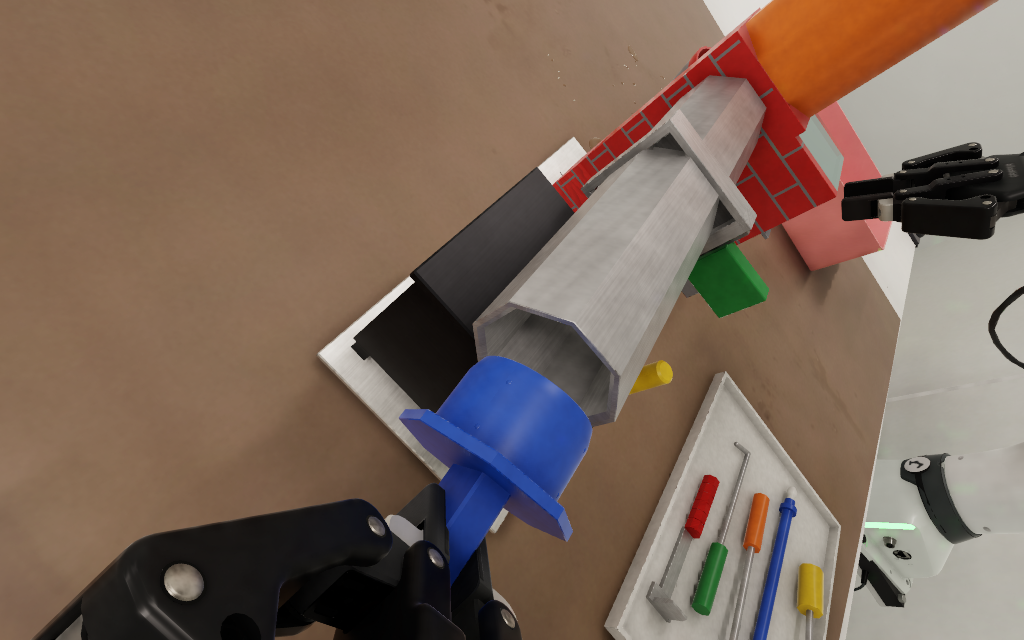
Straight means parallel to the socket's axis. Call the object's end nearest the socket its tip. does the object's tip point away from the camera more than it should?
no
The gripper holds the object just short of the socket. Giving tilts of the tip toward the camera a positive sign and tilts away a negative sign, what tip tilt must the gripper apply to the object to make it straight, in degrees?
-16°
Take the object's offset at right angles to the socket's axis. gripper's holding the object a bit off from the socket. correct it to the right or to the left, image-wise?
to the left
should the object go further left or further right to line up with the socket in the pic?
further left
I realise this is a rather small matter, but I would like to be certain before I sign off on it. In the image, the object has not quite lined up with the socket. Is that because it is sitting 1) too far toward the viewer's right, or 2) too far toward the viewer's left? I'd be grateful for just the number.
1
